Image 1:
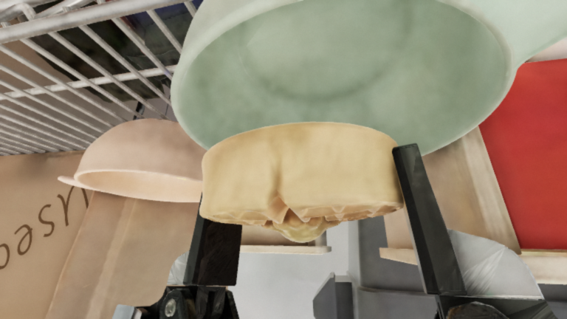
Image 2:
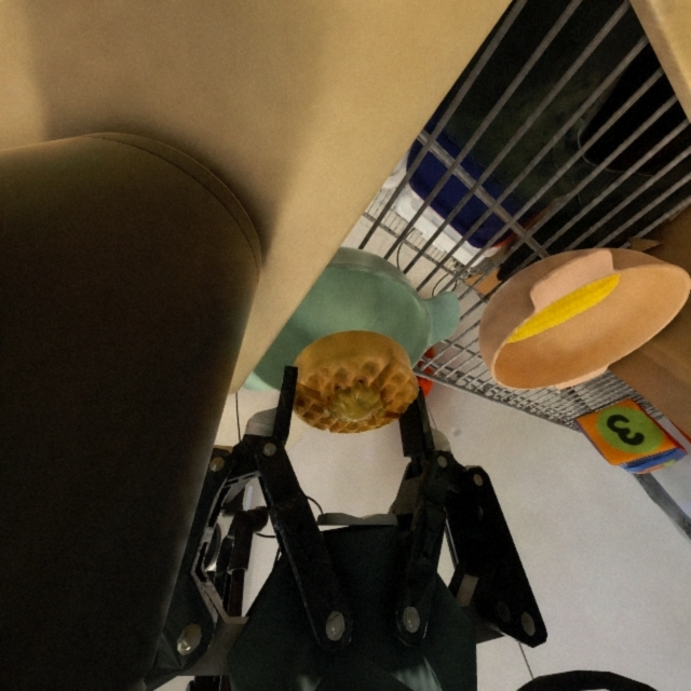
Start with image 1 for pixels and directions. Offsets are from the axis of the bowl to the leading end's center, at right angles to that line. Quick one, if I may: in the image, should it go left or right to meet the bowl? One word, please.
right
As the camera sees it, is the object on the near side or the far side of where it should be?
the near side
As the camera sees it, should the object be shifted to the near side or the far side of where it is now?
the far side
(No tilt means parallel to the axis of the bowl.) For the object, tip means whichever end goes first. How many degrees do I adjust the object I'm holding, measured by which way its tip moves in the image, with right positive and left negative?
3°
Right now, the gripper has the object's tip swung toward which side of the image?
Left
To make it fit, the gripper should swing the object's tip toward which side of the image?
Right
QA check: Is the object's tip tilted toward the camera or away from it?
The tip is tilted 3° toward the camera.
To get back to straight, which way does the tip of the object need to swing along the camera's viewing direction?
Away from the camera
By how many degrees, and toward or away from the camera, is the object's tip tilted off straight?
3 degrees, toward the camera.
